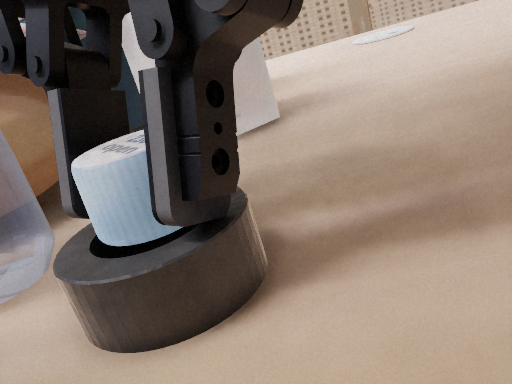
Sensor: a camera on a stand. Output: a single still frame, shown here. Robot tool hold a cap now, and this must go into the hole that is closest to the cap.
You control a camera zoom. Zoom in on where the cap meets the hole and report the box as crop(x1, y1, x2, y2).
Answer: crop(30, 40, 310, 320)
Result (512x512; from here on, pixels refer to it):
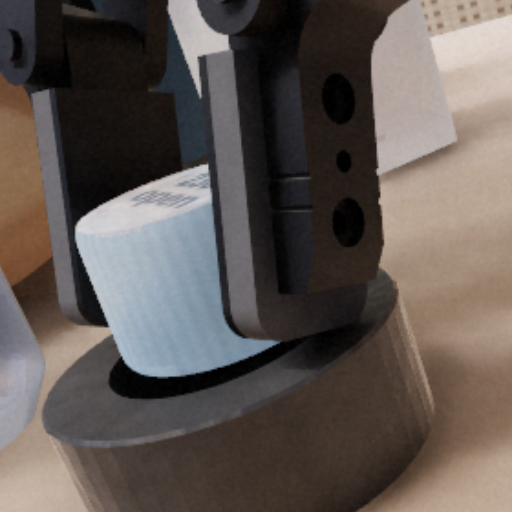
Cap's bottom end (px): (231, 321)
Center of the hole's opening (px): (222, 335)
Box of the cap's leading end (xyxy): [125, 274, 333, 379]
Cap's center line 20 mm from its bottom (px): (185, 204)
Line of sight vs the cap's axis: 70°
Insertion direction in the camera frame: [0.27, 0.90, 0.35]
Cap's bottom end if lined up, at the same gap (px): (219, 328)
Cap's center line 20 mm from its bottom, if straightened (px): (184, 204)
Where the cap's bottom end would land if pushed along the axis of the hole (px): (233, 328)
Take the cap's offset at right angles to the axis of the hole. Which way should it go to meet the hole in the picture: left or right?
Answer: Left
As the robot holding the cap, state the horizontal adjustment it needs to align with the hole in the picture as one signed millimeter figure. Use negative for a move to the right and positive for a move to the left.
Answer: +2 mm
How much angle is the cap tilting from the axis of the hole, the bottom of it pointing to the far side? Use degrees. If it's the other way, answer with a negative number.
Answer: 1
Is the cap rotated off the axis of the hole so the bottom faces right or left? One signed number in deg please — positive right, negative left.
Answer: 0
